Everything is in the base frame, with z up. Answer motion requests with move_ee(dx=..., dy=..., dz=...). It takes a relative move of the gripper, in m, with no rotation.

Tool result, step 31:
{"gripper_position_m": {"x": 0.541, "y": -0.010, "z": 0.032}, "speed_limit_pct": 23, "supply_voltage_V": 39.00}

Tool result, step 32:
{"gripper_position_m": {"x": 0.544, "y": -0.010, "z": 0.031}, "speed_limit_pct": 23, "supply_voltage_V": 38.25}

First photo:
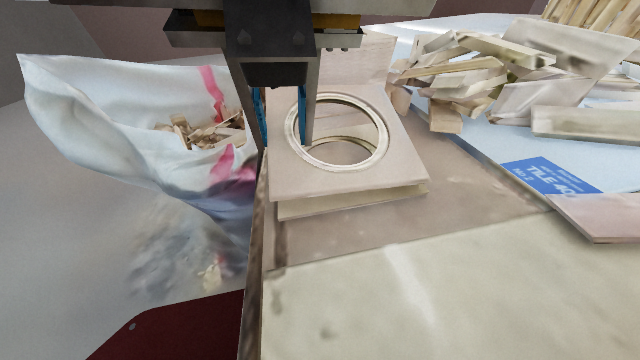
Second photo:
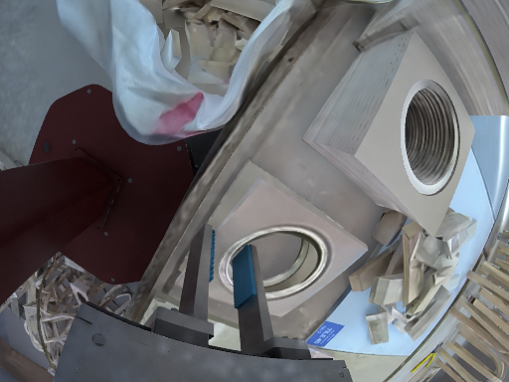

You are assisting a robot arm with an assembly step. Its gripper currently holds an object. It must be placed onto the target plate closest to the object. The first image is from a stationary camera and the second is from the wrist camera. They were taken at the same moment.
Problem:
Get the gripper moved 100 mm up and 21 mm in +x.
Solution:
move_ee(dx=0.021, dy=0.000, dz=0.100)
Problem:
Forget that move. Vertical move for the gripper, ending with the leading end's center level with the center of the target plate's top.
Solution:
move_ee(dx=0.000, dy=0.000, dz=-0.032)
